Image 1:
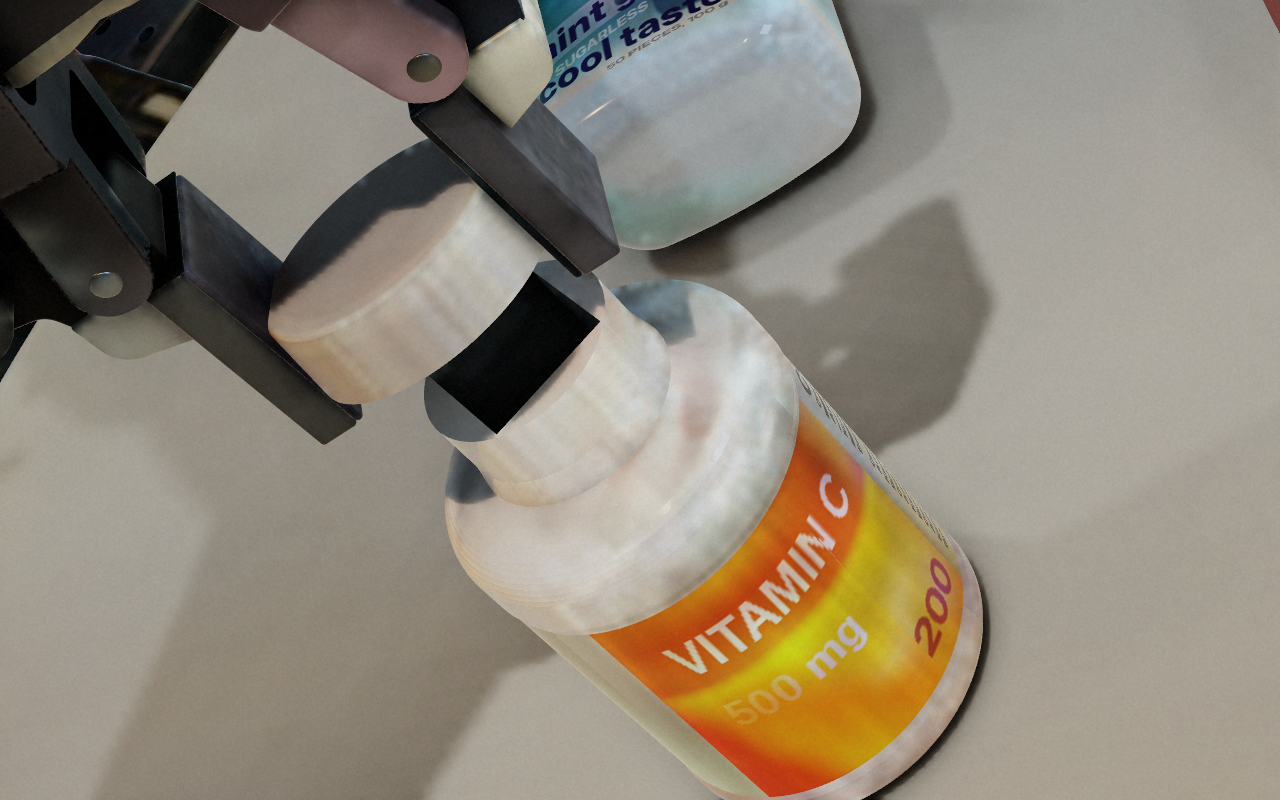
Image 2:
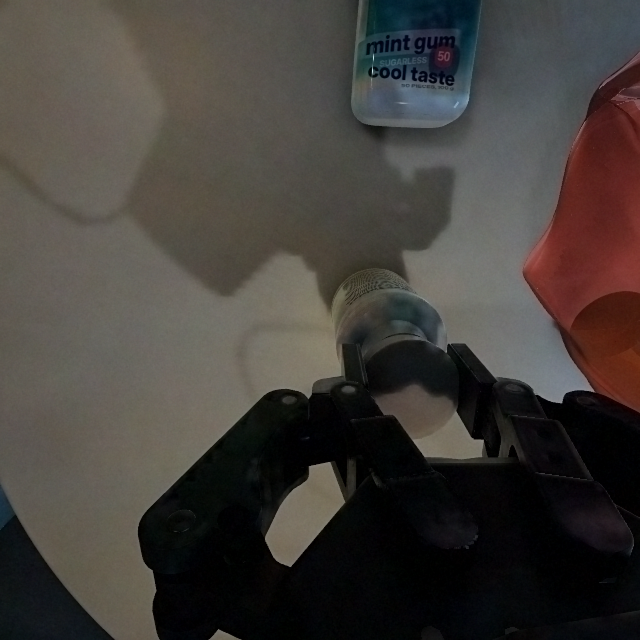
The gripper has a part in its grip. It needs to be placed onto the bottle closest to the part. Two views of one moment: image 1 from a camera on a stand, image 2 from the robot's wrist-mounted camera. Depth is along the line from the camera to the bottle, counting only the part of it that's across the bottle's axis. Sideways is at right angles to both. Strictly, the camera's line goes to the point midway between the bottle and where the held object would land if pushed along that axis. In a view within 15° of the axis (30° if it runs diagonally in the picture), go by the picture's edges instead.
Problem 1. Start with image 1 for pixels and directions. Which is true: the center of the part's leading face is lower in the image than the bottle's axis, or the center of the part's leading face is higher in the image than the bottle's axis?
lower
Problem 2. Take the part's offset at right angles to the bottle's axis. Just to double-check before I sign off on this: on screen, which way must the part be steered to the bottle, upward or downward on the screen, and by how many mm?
Upward, 2 mm
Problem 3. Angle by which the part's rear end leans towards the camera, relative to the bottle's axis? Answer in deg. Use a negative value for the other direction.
-11
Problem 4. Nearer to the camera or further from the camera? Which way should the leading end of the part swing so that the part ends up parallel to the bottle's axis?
further
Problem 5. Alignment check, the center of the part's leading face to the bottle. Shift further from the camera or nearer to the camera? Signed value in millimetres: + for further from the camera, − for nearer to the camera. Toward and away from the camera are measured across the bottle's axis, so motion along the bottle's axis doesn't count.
0
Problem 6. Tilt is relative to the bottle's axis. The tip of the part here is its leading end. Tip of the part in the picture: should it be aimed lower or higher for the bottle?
higher
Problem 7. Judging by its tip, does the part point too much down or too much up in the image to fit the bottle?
down
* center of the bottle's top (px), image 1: (513, 349)
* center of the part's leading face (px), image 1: (434, 296)
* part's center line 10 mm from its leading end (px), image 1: (388, 245)
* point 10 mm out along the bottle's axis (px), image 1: (471, 307)
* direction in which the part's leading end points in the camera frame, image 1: [0.58, 0.67, 0.46]
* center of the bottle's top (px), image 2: (401, 365)
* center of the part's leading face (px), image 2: (403, 381)
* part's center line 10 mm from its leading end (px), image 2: (408, 388)
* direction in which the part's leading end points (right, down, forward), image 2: [0.01, -0.11, 0.99]
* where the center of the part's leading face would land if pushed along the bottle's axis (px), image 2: (396, 366)
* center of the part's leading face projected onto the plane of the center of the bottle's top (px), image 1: (499, 360)
